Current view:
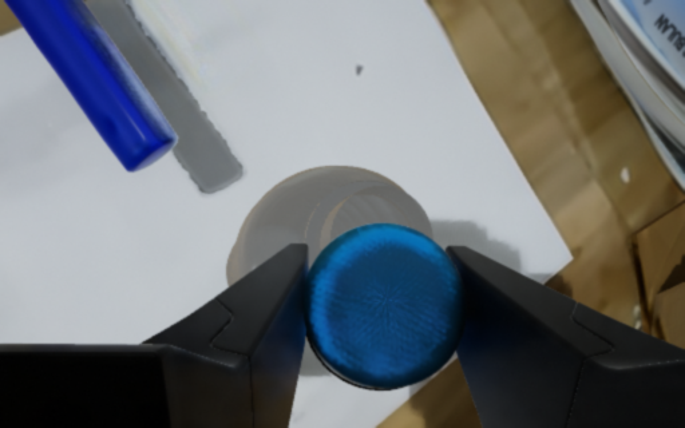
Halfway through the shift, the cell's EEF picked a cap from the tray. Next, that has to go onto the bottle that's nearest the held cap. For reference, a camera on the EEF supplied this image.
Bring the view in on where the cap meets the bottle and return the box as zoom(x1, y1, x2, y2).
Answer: zoom(130, 8, 550, 428)
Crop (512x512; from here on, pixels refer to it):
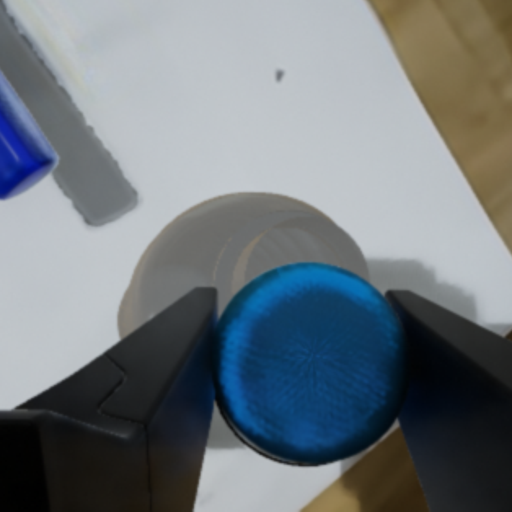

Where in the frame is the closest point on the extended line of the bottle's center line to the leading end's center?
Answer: (326, 281)

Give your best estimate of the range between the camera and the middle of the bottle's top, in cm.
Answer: 11.7 cm

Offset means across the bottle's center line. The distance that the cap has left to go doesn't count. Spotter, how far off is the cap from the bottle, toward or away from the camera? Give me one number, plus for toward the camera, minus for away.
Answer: +3.3 mm

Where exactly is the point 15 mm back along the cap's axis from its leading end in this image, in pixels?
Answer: (312, 356)

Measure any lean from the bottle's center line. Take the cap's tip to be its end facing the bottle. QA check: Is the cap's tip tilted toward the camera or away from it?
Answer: The tip is tilted 15° away from the camera.

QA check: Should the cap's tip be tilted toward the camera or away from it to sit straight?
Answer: The tip should be tilted 15° toward the camera.

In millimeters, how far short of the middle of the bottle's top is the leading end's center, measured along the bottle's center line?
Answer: 8.2 mm

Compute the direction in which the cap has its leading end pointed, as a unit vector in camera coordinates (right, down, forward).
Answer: [-0.05, 0.33, 0.94]

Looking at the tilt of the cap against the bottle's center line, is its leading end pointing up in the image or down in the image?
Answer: down

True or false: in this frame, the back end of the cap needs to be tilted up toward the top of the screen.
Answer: False

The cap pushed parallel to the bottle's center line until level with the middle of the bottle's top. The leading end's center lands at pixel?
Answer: (285, 366)

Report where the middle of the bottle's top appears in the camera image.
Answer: (309, 282)

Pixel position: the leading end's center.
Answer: (301, 371)

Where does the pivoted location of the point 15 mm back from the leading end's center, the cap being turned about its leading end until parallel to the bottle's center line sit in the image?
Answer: (336, 381)
